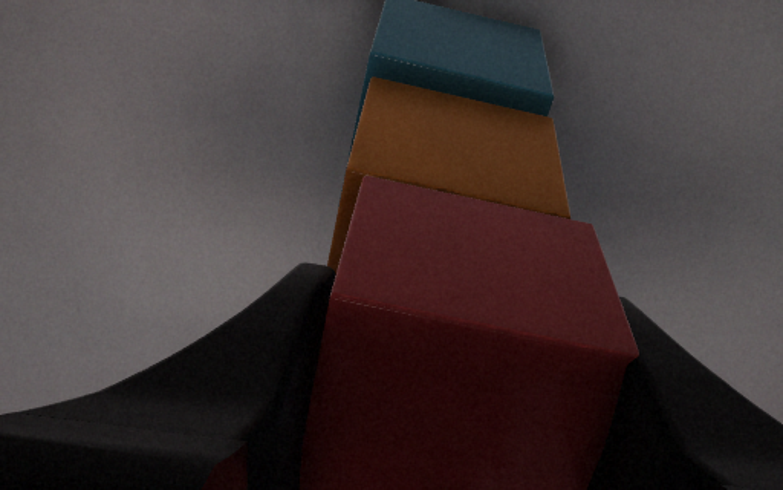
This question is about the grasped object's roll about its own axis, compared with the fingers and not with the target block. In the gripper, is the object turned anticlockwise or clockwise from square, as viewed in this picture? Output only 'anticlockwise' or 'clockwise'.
clockwise

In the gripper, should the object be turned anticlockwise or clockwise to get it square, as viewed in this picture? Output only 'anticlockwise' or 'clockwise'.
anticlockwise

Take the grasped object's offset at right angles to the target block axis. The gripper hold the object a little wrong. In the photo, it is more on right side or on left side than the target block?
Right side

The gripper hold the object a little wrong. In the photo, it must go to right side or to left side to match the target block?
Left side

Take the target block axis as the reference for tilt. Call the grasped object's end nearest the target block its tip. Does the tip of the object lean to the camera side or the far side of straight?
It leans to the far side, by 7.9°.

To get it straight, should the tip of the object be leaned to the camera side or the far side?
Lean it 7.9° to the camera side.

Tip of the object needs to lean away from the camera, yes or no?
No
